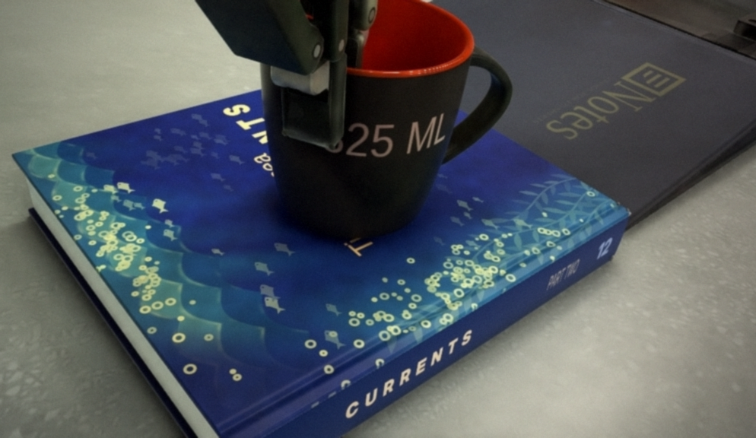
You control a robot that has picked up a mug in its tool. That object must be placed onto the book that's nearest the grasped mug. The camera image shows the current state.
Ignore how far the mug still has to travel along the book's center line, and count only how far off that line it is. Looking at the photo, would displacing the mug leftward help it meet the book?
Yes

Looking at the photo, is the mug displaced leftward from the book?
No

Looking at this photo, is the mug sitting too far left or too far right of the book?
It's sitting too far right.

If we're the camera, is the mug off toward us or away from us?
toward us

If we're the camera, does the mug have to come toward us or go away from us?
away from us
